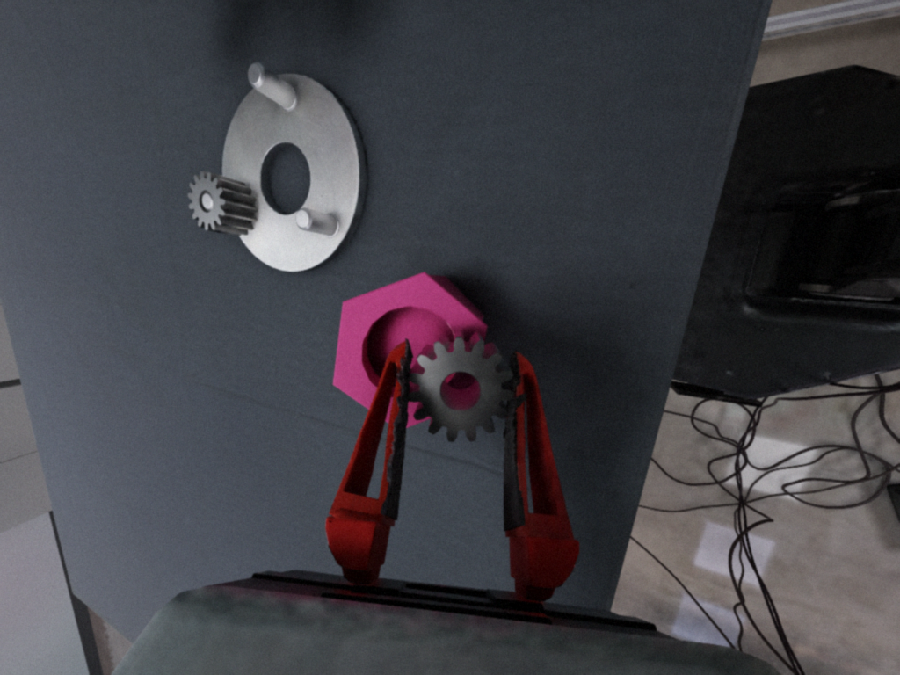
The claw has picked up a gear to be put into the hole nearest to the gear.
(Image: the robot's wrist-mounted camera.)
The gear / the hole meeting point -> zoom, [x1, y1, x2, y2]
[330, 170, 650, 490]
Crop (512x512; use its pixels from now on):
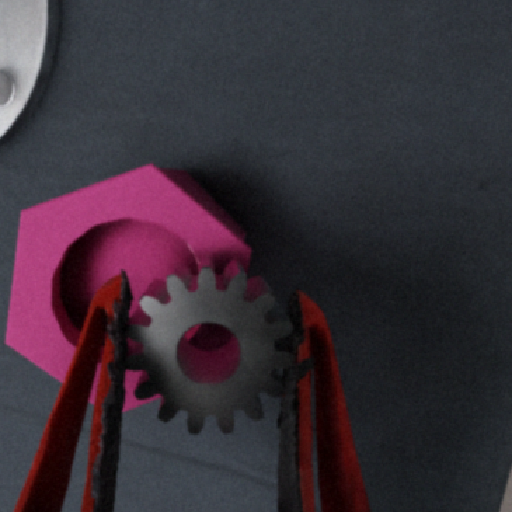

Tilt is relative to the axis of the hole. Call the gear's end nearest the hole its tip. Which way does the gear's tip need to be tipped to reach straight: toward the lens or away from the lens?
Toward the lens, by 4°.

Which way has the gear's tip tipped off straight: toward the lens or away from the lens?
Away from the lens, by 4°.

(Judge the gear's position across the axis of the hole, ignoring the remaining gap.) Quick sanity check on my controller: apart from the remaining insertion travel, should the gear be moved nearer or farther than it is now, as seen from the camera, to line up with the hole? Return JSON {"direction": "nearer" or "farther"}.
{"direction": "nearer"}

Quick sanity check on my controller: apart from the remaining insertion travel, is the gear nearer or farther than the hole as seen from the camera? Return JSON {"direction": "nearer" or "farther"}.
{"direction": "farther"}

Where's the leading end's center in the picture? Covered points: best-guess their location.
(208, 326)

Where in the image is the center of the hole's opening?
(130, 295)

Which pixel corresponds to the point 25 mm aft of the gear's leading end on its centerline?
(208, 353)

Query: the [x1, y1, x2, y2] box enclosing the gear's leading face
[137, 254, 280, 393]

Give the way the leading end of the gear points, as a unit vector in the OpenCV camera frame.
[0.03, -0.14, 0.99]

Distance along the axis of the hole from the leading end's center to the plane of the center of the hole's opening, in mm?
Can't tell exactly from nearly end-on: probably 0 to 12 mm. A side view would help.

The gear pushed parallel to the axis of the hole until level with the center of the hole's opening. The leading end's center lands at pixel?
(204, 318)

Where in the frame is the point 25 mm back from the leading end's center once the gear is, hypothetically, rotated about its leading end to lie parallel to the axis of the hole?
(224, 356)
